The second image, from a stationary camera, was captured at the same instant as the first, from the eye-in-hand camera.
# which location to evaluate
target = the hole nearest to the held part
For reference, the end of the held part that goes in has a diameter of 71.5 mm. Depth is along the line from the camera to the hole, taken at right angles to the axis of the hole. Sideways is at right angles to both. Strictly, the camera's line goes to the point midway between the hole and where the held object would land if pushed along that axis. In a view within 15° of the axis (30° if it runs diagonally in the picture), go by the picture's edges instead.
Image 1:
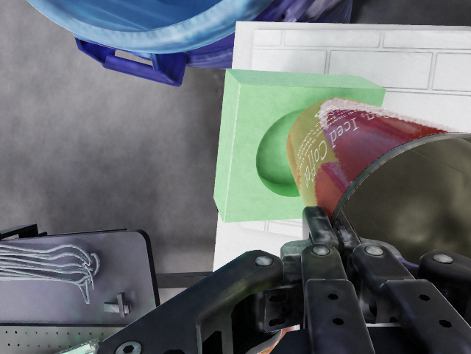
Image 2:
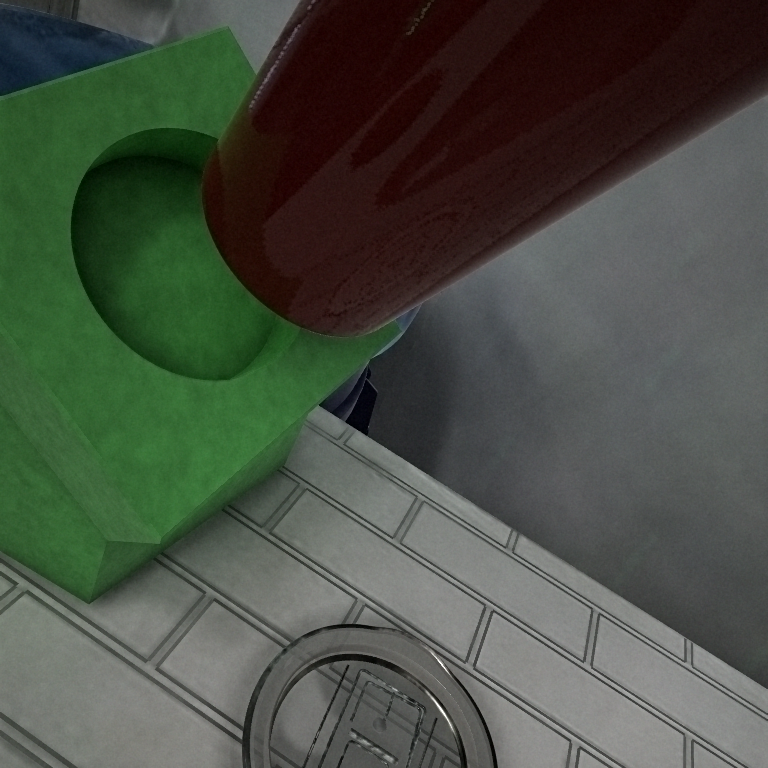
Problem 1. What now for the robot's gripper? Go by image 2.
Swing the held part's tail end 11.8 degrees down in the image and 7.7 degrees toward the camera, pivoting on its leading end. Shift the held part 9.8 mm up in the image and 19.0 mm toward the camera. Then guide it straight in.
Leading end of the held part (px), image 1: (333, 145)
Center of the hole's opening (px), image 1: (302, 154)
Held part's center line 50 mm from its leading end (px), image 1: (357, 167)
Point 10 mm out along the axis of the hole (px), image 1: (307, 160)
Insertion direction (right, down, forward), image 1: [-0.24, -0.47, 0.85]
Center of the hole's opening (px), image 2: (205, 253)
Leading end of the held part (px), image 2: (309, 233)
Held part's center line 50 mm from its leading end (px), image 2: (420, 123)
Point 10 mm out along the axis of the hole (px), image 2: (221, 243)
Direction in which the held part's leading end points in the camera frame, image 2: [-0.61, 0.38, 0.70]
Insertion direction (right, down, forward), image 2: [-0.65, 0.15, 0.75]
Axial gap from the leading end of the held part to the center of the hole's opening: 23.8 mm
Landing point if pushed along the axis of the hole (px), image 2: (267, 256)
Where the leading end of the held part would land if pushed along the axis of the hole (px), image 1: (319, 132)
